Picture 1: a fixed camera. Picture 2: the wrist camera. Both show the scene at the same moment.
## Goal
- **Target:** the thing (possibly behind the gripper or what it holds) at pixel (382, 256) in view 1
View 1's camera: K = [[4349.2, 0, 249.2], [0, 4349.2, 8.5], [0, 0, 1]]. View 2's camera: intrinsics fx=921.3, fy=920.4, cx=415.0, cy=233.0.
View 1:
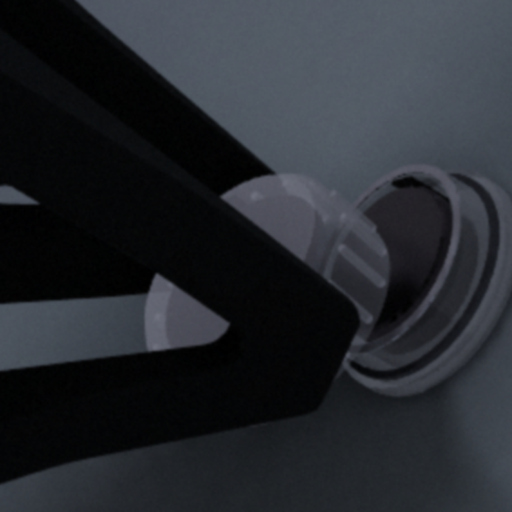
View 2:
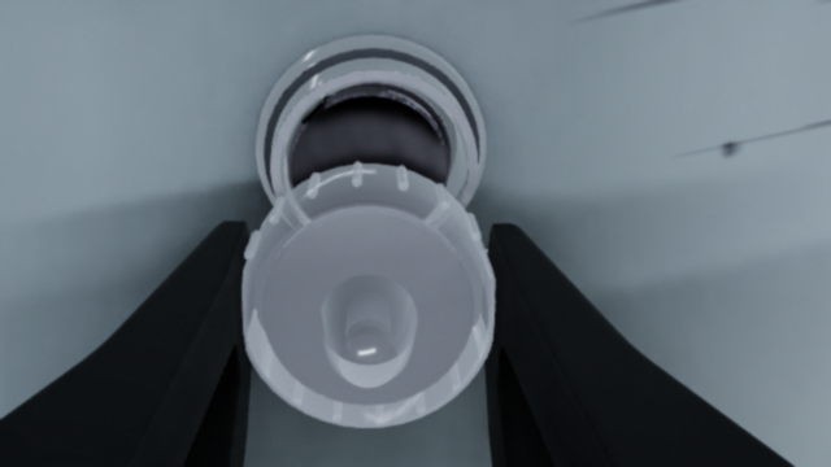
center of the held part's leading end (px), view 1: x=294, y=323
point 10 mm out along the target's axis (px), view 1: x=323, y=221
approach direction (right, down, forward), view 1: [0.73, 0.45, 0.52]
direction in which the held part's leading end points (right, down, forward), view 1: [0.64, 0.58, 0.50]
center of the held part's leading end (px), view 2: x=369, y=279
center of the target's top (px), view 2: x=369, y=172
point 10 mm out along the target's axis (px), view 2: x=374, y=206
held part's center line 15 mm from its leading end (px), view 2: x=368, y=327
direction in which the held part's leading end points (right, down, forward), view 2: [-0.05, -0.30, 0.95]
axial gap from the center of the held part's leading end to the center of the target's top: 3.7 mm
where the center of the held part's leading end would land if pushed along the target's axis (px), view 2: x=367, y=265
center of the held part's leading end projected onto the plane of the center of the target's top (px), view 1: x=316, y=335
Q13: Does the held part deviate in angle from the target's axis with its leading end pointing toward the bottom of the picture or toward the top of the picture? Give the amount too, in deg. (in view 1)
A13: 9° down
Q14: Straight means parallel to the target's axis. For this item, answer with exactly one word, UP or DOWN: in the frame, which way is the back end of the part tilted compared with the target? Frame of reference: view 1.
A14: UP
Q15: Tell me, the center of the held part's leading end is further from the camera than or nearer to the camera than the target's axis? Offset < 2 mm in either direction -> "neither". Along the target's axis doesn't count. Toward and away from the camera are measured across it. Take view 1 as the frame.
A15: further
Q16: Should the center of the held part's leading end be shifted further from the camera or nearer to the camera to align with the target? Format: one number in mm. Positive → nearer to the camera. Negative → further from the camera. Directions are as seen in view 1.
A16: 3.9
